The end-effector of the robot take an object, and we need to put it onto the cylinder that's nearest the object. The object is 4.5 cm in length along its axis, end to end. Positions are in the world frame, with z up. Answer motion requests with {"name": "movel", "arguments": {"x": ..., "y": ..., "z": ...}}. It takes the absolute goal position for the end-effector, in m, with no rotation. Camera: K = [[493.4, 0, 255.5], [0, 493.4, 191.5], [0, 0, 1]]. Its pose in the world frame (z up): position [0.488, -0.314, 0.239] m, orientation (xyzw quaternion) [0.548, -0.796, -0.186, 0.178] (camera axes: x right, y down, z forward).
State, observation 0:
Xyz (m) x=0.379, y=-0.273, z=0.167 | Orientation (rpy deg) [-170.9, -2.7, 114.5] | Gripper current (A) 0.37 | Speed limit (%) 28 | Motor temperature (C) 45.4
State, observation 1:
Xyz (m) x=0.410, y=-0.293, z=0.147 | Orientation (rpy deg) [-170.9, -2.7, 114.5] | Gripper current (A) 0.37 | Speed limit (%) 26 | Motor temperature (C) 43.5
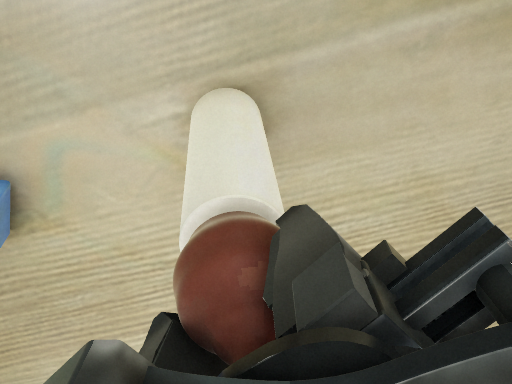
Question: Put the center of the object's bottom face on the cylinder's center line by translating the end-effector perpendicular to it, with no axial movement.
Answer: {"name": "movel", "arguments": {"x": 0.410, "y": -0.293, "z": 0.147}}
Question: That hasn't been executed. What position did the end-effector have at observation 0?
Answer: x=0.379, y=-0.273, z=0.167
